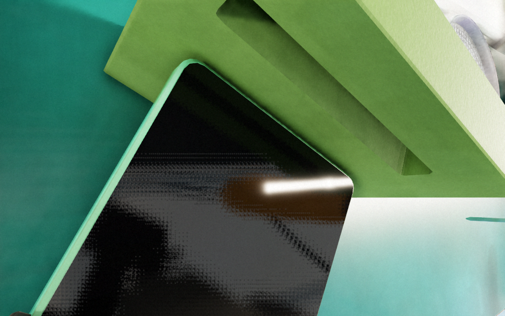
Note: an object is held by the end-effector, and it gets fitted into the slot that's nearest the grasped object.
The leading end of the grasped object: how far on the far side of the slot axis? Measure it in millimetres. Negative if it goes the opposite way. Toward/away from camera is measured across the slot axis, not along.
20
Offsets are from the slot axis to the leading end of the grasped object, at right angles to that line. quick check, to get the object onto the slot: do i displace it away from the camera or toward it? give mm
toward the camera, 20 mm
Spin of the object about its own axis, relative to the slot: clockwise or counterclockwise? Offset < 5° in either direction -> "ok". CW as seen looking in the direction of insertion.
ok
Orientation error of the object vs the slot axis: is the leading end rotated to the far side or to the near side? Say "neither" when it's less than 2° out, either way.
neither
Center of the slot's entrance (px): [342, 107]
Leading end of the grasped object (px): [281, 127]
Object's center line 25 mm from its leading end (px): [254, 192]
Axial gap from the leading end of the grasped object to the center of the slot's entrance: 2 mm
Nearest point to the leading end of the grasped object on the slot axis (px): [340, 112]
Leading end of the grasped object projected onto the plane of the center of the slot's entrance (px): [283, 123]
